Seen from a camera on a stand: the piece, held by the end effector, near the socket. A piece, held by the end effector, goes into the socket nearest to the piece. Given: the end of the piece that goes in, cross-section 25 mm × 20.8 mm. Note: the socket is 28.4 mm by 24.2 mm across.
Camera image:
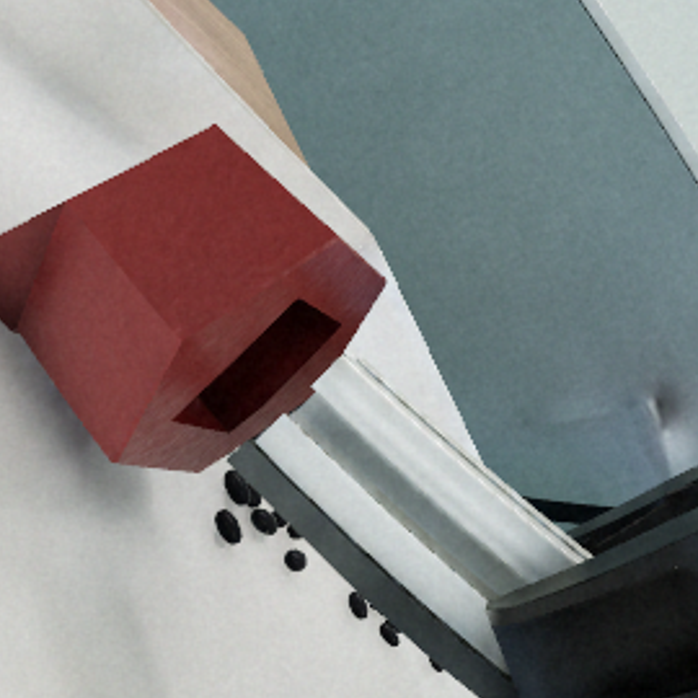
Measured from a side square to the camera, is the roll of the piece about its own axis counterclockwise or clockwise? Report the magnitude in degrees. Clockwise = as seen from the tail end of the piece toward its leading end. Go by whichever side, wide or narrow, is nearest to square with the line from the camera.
Counterclockwise, 11°

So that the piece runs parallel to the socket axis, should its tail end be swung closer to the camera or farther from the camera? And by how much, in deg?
Closer, 8°

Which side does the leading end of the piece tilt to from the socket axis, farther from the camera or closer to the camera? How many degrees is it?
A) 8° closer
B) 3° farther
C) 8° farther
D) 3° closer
A

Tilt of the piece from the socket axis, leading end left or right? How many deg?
Left, 1°
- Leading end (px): (298, 406)
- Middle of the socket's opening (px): (262, 371)
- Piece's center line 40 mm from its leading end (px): (474, 569)
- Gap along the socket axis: 8 mm
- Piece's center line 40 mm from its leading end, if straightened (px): (472, 573)
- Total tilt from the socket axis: 8°
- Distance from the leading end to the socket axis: 2 mm
